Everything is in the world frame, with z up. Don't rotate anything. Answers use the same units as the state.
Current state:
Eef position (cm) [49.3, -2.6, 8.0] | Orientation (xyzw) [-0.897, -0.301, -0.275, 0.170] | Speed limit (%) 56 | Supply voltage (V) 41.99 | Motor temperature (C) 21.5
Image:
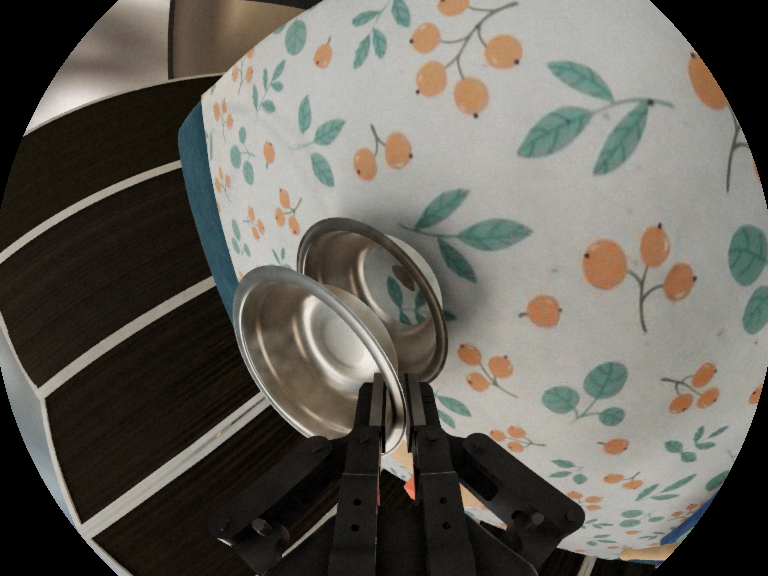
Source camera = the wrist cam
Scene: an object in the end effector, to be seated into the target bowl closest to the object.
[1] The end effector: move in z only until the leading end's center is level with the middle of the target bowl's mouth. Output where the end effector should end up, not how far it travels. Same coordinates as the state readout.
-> [49.3, -2.6, 6.6]

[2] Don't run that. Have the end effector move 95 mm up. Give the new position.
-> [49.3, -2.6, 17.5]
